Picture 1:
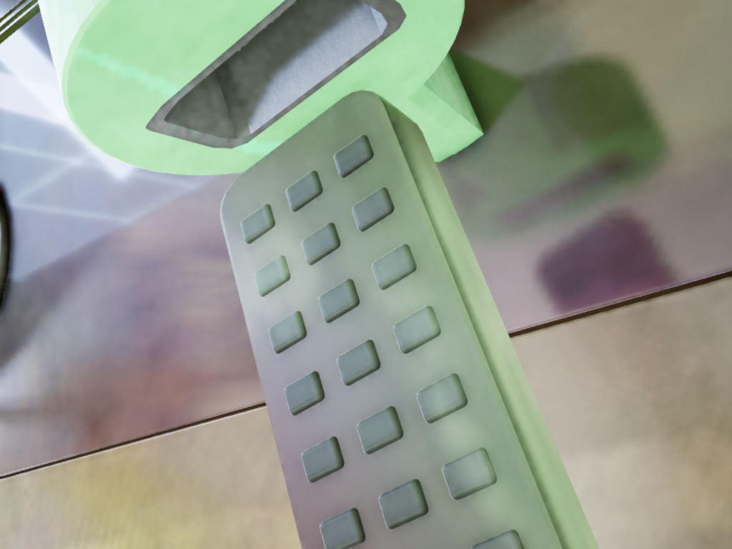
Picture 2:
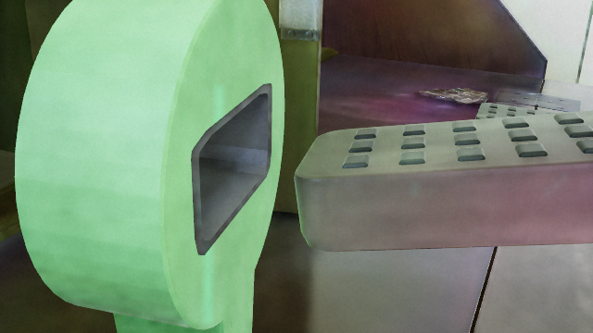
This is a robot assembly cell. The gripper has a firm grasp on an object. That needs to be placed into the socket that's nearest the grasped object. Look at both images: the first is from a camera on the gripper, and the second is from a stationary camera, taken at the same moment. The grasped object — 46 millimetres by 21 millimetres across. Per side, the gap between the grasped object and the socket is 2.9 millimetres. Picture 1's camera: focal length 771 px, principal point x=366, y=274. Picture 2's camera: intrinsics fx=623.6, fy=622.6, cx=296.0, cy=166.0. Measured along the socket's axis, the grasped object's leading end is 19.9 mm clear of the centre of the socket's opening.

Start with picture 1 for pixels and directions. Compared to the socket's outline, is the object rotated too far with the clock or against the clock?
with

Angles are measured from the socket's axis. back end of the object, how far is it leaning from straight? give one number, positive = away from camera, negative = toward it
-11°

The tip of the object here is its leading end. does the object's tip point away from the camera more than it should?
yes

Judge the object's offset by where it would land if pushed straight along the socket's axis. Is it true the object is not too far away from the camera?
No

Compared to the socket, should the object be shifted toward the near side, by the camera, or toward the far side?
Toward the near side, 4.1 mm.

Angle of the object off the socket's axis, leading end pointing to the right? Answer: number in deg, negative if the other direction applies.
1
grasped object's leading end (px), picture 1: x=313, y=152
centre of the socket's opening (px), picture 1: x=275, y=71
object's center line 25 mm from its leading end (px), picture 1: x=344, y=245
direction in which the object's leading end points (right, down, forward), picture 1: [-0.29, -0.84, 0.46]
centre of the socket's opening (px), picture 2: x=238, y=159
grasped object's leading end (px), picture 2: x=309, y=185
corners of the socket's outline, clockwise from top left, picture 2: x=198, y=146, x=268, y=87, x=267, y=169, x=202, y=249
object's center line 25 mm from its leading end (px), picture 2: x=404, y=180
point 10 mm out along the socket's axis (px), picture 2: x=274, y=164
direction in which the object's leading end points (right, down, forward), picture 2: [-0.97, 0.06, 0.22]
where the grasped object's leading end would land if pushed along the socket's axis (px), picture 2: x=238, y=176
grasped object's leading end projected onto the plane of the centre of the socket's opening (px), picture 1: x=287, y=78
